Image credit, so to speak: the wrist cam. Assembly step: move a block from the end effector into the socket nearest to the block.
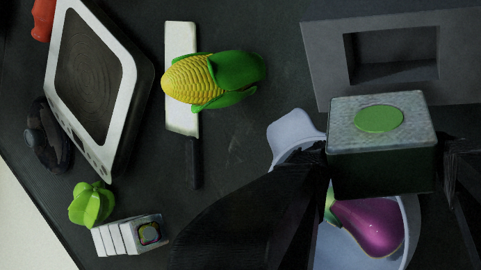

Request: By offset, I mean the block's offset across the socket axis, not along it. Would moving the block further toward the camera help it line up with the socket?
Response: Yes
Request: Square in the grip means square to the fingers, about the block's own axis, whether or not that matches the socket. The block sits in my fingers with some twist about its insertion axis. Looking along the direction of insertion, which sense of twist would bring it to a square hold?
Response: Clockwise
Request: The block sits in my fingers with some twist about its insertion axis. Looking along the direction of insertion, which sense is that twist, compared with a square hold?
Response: Counterclockwise
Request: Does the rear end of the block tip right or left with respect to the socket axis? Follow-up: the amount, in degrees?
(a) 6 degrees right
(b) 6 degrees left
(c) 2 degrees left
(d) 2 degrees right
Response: a
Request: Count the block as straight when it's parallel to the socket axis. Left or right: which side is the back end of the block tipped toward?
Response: Right
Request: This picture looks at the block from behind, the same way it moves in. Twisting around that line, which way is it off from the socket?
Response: Clockwise.
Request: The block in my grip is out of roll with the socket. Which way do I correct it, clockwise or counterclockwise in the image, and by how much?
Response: Counterclockwise, by 2°.
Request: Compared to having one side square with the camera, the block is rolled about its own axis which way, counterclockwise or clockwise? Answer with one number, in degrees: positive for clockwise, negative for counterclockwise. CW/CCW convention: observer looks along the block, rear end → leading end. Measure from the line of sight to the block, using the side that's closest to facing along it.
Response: 1
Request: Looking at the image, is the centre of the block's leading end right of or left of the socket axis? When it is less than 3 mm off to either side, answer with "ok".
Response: left
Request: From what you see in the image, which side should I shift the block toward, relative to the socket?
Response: The right
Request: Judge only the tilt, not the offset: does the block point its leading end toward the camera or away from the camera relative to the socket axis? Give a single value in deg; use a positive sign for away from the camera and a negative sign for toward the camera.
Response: 0
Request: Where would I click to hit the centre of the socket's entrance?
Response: [392, 57]
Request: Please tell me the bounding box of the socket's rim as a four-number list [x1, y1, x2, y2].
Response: [342, 24, 440, 86]
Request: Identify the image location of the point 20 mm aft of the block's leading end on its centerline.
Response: [380, 143]
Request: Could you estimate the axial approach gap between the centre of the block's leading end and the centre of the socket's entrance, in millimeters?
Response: 17 mm
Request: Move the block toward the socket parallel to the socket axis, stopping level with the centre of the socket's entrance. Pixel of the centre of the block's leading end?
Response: [379, 96]
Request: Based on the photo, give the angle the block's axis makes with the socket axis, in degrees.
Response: 6 degrees
